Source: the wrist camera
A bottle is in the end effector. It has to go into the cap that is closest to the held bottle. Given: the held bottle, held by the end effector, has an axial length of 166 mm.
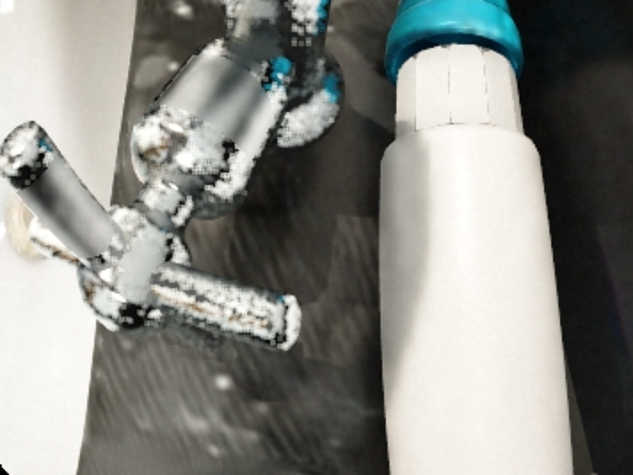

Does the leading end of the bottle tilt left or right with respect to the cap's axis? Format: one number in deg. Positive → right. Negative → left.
-1.0
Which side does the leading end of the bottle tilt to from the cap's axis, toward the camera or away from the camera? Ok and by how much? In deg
0.3° away
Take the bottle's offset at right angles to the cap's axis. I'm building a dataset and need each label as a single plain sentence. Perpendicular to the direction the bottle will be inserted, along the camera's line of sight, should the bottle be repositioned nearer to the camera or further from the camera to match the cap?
It should be repositioned nearer to the camera.
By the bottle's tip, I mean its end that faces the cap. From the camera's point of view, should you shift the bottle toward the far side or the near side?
The near side
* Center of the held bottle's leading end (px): (455,80)
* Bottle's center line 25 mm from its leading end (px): (460,162)
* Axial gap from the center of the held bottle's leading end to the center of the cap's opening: 1 mm
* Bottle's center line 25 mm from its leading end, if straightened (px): (458,163)
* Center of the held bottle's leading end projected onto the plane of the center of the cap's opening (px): (455,76)
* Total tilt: 1.0°
